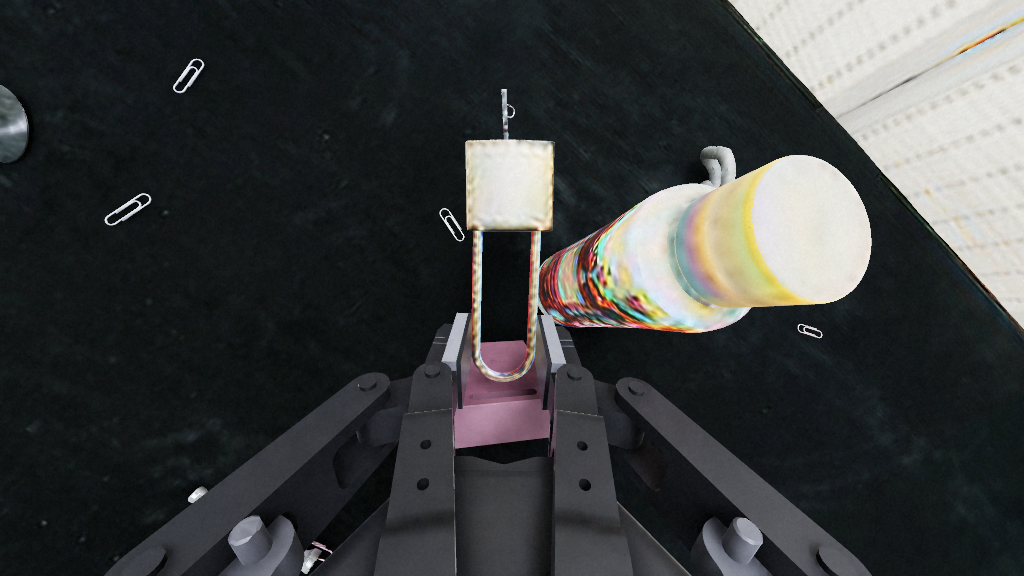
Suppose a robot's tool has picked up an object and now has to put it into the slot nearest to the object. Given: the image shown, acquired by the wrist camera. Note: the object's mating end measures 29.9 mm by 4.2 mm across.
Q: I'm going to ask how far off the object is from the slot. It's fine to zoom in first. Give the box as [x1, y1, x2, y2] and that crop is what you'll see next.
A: [330, 130, 620, 420]
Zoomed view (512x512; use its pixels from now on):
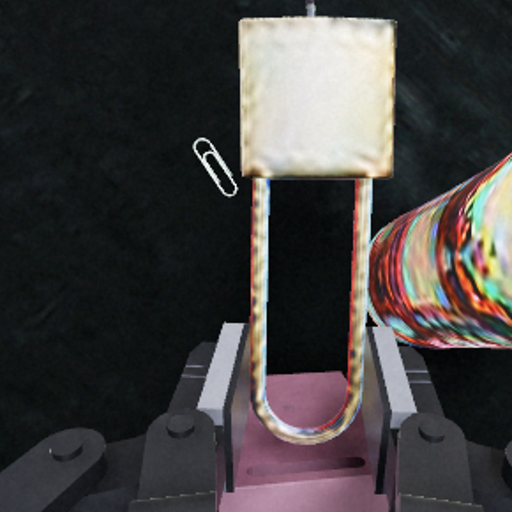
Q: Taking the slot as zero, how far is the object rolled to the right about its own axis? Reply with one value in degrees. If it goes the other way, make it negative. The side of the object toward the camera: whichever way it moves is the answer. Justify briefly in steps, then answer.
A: Across its leading end, its midline runs from [282, 443] to [329, 443]
Matched to the slot, that would run from [282, 445] to [329, 441]
So it's rolled about 10° to the left
Answer: -10
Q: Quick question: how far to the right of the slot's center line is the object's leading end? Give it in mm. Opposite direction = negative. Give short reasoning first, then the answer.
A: Leading end at [305, 443], slot at [307, 466]
Gap along the axis ≈ 3.5 mm
Pushed straight in, it lands at [305, 455]
Its miss has a component of 1.2 px to the left
Scale that way ≈ 3.78 px/mm
Offset = 1.2 / 3.78 = 0.3 mm
Answer: -0.3
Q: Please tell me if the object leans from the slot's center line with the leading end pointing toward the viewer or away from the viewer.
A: Toward
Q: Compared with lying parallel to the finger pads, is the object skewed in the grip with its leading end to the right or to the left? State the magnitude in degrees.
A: Right, 2 deg
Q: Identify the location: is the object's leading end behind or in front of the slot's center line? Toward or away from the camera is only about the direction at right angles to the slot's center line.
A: Behind
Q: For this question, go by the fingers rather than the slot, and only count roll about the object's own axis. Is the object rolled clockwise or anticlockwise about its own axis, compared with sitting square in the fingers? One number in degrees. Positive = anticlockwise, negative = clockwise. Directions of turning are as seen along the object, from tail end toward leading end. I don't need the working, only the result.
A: -2
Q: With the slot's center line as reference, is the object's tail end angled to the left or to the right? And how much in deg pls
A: 0 deg
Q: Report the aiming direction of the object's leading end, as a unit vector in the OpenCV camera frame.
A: [0.00, 0.99, 0.14]
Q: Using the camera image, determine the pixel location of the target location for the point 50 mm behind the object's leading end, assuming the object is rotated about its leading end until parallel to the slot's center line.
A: [306, 259]
